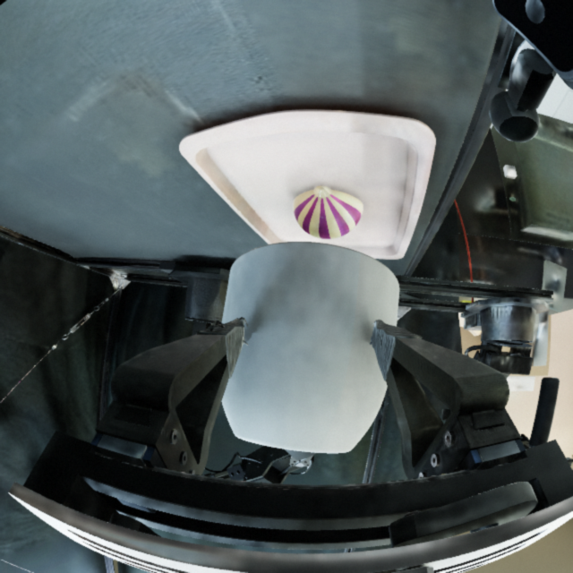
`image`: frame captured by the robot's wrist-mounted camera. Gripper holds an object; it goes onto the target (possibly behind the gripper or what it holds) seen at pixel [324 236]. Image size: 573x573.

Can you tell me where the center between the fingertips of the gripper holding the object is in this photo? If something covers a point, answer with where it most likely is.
(309, 327)
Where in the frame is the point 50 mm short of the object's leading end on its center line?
(305, 354)
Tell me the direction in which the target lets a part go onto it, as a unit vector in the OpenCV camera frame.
[0.13, -0.97, 0.18]
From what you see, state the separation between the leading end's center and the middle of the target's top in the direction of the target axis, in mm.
41 mm
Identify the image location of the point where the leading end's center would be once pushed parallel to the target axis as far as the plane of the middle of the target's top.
(319, 236)
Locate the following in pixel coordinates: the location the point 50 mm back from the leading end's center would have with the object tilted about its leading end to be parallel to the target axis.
(305, 356)
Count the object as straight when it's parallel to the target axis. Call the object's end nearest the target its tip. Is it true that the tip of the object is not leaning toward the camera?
Yes
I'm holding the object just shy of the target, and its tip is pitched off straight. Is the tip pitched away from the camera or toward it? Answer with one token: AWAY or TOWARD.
AWAY
